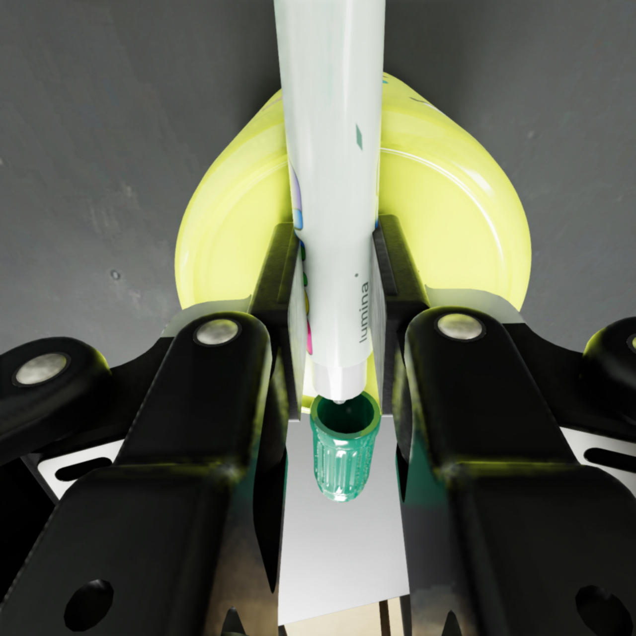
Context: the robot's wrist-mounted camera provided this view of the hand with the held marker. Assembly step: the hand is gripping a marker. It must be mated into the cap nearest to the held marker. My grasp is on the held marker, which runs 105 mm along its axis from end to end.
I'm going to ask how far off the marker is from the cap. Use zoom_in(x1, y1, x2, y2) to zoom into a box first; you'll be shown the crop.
zoom_in(180, 230, 420, 470)
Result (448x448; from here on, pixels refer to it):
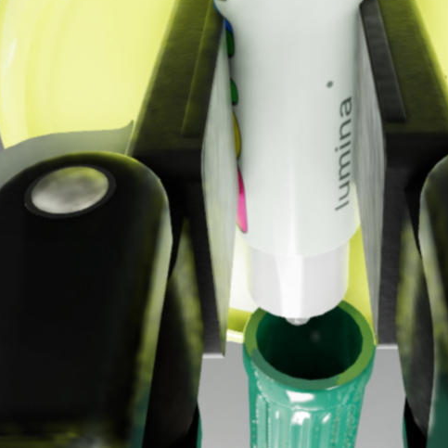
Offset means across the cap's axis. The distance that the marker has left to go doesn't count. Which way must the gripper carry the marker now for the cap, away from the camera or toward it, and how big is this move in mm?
Toward the camera, 1.5 mm.
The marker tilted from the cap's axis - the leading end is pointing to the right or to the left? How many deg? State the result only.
right, 3°
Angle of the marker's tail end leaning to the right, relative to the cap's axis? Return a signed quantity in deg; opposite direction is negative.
-3
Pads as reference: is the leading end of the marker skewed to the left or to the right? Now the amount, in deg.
0°
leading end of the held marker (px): (298, 320)
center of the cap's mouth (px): (309, 337)
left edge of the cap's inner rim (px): (255, 333)
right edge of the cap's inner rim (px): (363, 341)
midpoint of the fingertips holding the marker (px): (293, 61)
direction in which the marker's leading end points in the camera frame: [0.05, 0.82, 0.57]
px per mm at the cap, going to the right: 7.2
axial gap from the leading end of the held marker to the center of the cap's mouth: 1.5 mm
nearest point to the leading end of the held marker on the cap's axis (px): (309, 329)
